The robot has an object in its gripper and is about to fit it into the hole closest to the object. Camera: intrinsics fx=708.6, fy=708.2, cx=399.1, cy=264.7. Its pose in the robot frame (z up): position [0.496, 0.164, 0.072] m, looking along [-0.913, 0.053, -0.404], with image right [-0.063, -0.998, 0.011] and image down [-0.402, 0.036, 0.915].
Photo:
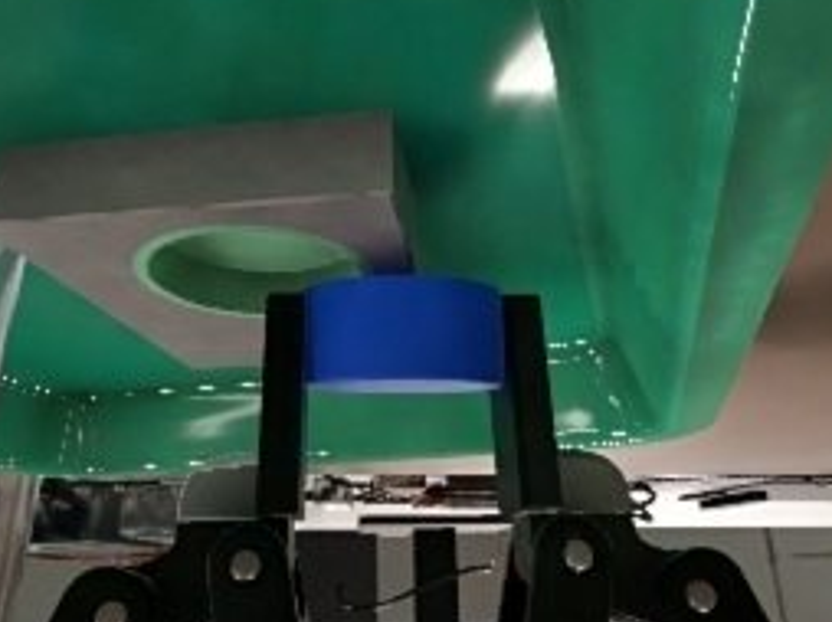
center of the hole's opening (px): (257, 278)
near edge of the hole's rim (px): (247, 231)
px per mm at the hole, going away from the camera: 2.0
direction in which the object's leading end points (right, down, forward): [0.00, -0.97, 0.23]
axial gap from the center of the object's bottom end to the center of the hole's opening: 5 mm
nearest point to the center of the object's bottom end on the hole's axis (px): (255, 302)
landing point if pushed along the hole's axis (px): (401, 272)
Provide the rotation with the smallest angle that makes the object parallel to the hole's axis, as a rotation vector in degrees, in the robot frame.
[1, 10, 0]
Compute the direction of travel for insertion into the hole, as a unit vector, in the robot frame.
[0.00, 0.00, -1.00]
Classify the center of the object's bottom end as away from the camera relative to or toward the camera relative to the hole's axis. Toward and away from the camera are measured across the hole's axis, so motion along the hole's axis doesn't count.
toward
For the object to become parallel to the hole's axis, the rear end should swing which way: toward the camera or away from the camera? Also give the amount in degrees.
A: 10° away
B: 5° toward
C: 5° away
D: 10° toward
D
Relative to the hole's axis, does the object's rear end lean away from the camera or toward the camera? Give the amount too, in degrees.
away, 10°
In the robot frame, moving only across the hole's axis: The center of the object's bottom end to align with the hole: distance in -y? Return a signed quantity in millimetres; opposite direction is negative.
-28
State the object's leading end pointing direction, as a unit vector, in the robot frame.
[0.18, -0.02, -0.98]
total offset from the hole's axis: 28 mm
